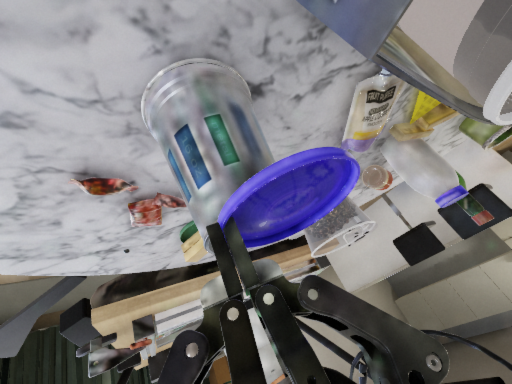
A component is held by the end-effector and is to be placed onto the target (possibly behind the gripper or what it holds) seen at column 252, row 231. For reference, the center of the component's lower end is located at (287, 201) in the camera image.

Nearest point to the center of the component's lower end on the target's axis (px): (253, 232)
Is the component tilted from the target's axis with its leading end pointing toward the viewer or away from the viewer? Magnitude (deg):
0°
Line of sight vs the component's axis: 66°
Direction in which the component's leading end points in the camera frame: [-0.39, -0.78, 0.49]
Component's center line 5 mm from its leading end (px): (291, 208)
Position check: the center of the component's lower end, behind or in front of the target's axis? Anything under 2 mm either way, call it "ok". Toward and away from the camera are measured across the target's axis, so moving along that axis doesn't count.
In front
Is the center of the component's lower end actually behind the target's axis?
No
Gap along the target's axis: 1 mm
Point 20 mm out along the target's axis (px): (264, 258)
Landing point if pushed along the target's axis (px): (286, 200)
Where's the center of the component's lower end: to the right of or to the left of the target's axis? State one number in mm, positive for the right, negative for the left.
28
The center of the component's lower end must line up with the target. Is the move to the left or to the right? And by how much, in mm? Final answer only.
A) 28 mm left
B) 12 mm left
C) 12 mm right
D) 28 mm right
A
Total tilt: 0°
